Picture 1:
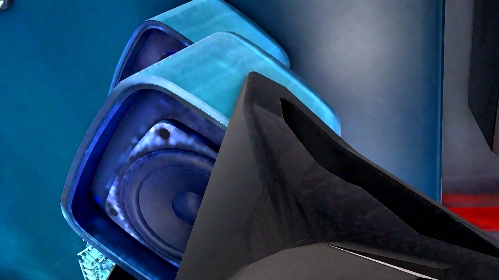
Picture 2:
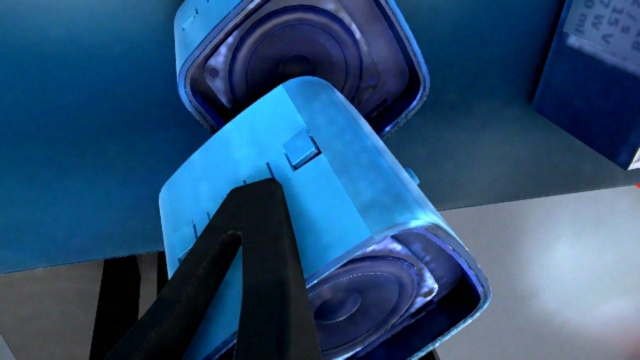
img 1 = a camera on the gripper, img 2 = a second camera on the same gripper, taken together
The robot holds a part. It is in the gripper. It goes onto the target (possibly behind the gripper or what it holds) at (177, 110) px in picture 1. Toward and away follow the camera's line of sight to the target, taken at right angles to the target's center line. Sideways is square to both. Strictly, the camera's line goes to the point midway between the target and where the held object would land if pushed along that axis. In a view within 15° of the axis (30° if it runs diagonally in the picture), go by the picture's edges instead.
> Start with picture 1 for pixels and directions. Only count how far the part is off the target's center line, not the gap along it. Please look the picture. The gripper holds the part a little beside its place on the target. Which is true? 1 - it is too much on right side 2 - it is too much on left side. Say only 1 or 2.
1
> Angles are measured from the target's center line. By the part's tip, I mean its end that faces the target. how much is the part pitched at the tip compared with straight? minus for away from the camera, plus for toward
-7.1°
